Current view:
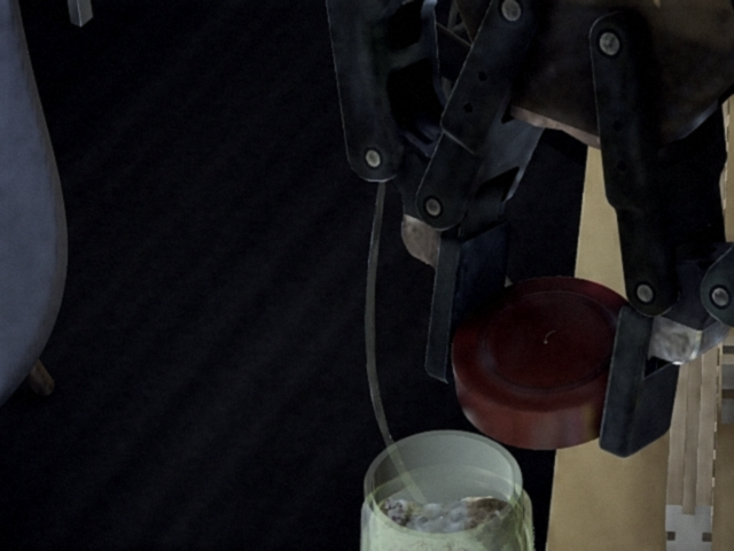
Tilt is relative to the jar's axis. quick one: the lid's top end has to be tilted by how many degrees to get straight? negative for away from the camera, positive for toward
-4°

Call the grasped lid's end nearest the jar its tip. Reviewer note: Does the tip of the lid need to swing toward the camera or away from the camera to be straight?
The tip needs to swing 4° toward the camera.

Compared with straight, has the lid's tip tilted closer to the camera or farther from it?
Farther from the camera.

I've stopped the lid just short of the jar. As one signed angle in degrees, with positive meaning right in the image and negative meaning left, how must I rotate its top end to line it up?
3°

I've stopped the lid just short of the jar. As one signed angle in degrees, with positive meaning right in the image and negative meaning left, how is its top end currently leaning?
-3°

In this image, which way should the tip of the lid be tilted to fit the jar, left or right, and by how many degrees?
Left, 3 degrees

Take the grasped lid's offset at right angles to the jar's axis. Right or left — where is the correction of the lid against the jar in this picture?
Left

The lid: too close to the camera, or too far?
Too close

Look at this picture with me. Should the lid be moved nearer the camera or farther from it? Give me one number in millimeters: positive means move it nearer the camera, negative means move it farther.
-2.6 mm
